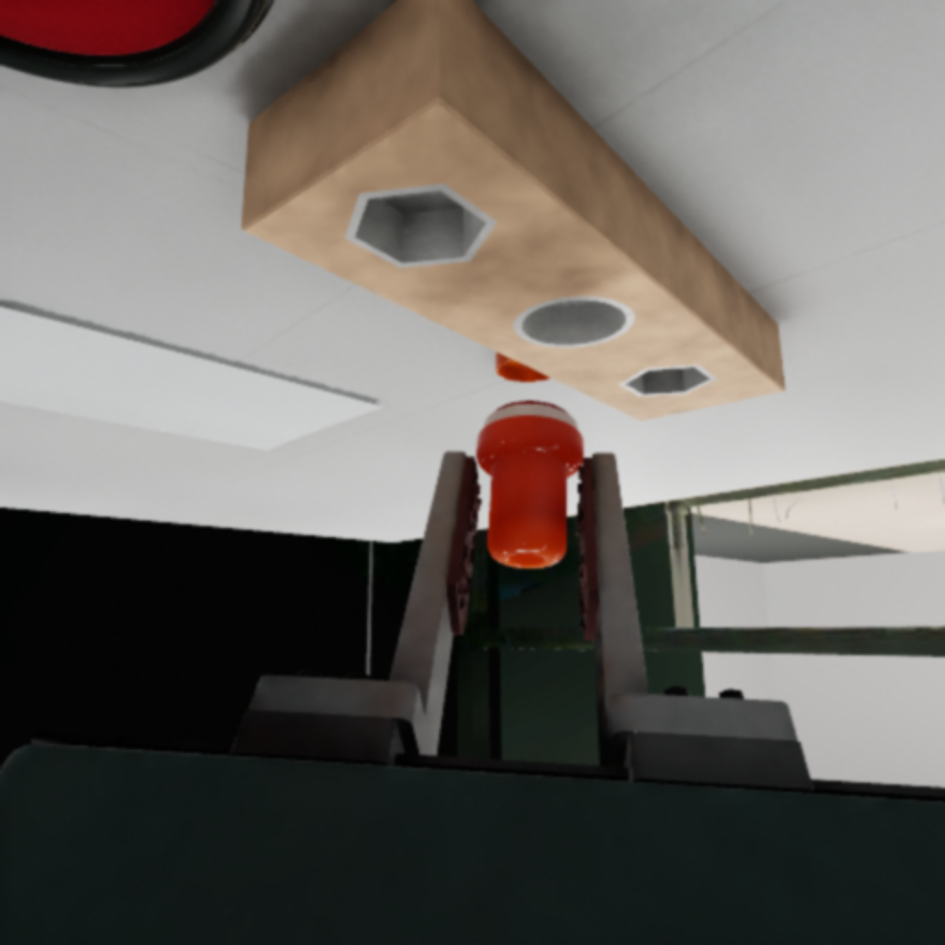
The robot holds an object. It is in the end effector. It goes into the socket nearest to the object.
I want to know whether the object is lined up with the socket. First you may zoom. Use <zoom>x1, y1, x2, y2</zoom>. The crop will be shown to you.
<zoom>320, 160, 760, 600</zoom>
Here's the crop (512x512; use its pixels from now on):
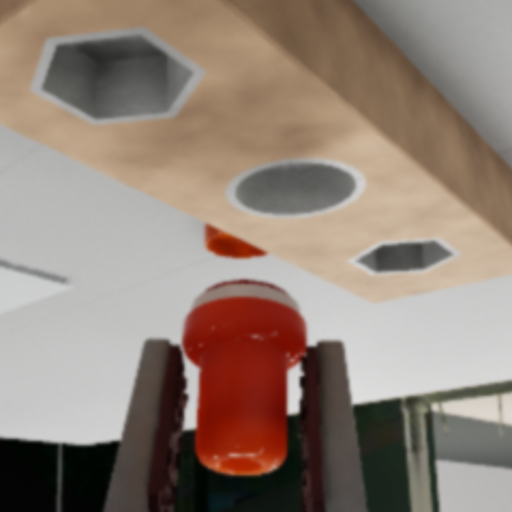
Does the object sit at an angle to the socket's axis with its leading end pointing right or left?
right
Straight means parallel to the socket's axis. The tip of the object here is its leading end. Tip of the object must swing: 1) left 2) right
1
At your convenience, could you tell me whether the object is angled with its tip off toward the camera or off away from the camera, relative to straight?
Away
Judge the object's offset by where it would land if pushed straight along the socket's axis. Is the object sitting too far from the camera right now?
No
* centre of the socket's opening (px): (295, 190)
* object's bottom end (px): (245, 304)
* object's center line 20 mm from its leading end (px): (242, 391)
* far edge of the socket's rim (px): (294, 214)
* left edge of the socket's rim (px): (235, 194)
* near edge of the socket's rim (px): (296, 163)
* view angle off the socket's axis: 66 degrees
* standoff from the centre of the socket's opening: 26.6 mm
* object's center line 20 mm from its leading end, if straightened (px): (247, 398)
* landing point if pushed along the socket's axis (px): (242, 187)
